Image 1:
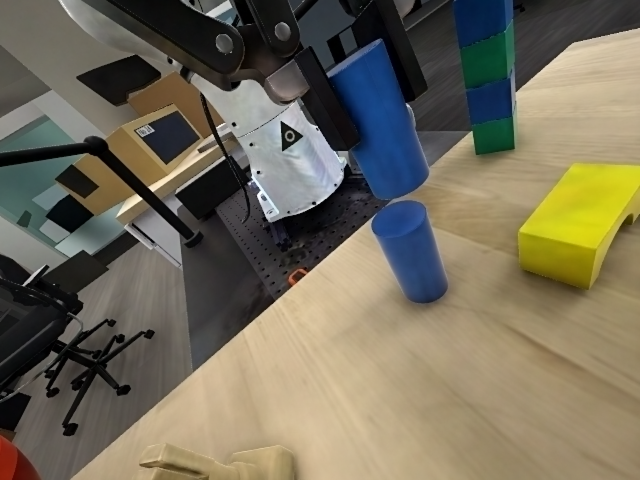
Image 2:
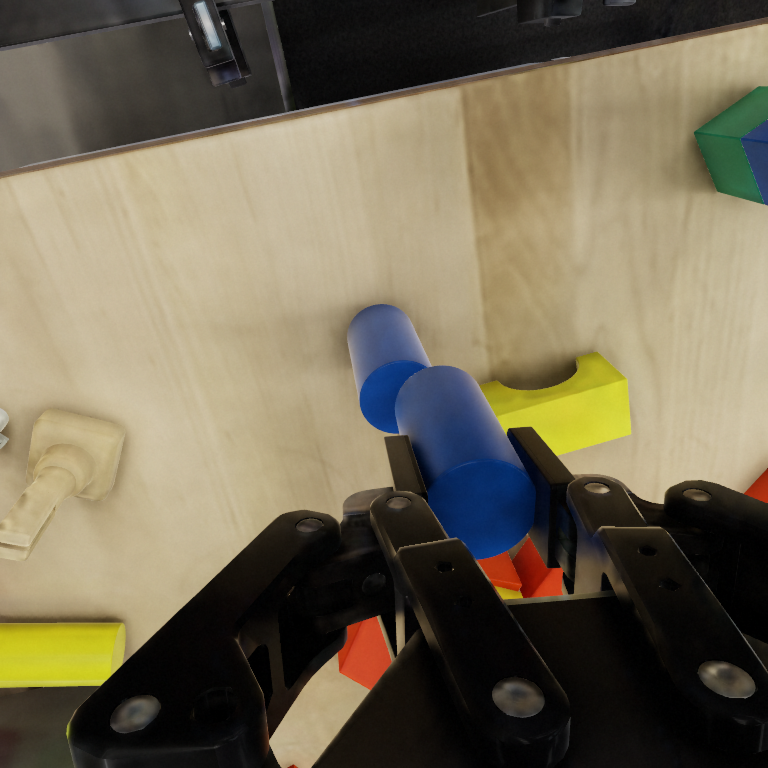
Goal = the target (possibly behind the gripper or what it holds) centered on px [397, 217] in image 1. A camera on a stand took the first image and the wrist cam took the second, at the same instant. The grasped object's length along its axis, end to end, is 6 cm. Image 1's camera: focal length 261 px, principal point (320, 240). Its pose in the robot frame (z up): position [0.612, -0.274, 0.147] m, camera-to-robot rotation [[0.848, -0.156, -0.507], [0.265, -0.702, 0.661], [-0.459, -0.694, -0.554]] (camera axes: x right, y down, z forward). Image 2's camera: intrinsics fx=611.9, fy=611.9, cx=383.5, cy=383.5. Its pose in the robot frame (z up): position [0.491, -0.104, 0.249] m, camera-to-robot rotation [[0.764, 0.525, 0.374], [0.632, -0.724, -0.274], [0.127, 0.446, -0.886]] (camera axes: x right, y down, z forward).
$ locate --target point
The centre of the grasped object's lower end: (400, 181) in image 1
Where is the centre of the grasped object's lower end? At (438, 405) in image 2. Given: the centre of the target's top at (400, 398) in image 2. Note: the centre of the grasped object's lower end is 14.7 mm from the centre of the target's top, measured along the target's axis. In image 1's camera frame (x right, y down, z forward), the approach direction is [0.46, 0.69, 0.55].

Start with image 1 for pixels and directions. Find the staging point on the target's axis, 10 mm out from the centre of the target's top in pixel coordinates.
(391, 202)

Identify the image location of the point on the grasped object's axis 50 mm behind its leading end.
(357, 85)

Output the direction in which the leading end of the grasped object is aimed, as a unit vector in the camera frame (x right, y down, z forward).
[0.51, 0.69, 0.51]

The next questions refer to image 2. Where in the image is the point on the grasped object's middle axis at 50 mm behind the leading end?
(470, 490)

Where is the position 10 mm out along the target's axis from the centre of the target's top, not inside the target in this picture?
(405, 412)

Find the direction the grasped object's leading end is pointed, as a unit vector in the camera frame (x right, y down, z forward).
[-0.08, -0.40, 0.91]

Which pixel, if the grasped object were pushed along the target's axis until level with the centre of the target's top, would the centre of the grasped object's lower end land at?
(430, 385)

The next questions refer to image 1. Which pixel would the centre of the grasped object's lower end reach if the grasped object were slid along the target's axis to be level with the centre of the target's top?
(408, 203)

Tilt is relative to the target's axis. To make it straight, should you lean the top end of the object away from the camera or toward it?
toward

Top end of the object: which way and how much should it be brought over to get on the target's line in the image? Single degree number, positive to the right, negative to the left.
4°

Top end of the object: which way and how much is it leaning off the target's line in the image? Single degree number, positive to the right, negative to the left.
-4°

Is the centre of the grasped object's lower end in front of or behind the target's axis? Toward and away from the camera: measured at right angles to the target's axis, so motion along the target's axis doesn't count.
behind

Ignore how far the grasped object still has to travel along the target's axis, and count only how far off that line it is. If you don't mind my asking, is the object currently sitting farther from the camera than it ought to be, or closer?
farther

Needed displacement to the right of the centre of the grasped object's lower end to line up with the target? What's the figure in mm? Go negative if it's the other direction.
-7.6

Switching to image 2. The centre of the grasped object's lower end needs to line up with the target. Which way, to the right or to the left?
left

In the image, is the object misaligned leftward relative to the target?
No

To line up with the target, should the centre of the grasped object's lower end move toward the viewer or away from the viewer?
away
